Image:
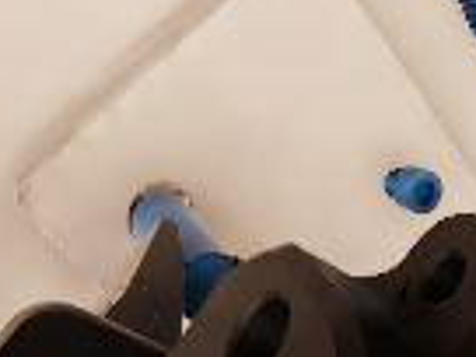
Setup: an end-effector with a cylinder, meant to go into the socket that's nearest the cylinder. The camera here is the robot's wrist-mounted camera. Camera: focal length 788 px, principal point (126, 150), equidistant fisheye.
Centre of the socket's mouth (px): (160, 216)
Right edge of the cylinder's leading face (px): (190, 219)
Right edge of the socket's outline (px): (191, 215)
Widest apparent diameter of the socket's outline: 65 px
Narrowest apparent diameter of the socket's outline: 60 px
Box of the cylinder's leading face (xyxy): [131, 191, 190, 248]
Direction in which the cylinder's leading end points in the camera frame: [-0.16, -0.21, 0.96]
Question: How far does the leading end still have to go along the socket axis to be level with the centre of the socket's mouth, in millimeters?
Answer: Hard to tell from this far: roughly 0 to 9 mm. A closer look would help.
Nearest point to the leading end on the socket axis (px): (161, 218)
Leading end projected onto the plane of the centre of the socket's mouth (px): (159, 219)
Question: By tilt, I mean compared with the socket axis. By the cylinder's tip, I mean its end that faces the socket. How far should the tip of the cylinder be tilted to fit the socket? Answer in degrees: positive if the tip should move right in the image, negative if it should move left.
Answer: -3°
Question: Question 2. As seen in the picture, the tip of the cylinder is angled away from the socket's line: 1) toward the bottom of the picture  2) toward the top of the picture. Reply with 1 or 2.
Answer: 2
